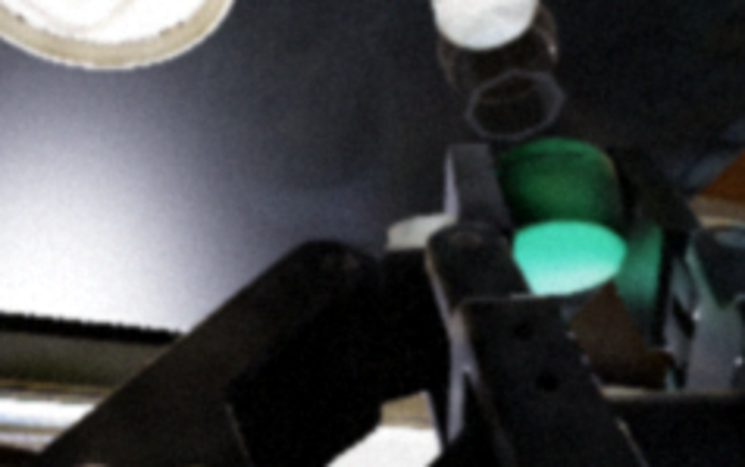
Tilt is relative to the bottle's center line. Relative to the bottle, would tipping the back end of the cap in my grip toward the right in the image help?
Yes
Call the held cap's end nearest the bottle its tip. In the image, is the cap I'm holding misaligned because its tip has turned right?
Yes
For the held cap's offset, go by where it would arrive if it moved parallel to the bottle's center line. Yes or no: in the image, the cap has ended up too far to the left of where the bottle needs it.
No
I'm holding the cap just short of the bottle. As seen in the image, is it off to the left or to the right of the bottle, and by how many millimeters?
To the right, 2.1 mm
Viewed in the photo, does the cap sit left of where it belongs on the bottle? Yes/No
No
